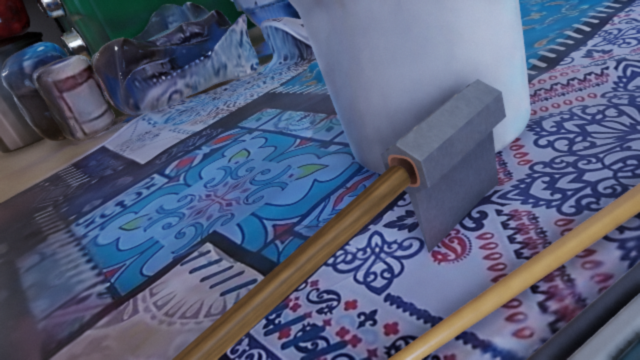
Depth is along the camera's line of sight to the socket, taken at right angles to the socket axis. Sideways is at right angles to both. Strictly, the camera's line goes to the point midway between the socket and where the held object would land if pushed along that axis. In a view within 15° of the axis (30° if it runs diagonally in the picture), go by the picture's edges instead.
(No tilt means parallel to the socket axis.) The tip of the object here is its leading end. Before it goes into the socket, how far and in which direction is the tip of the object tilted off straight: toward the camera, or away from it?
10° toward the camera
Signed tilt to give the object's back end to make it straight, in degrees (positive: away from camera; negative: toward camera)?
-10°
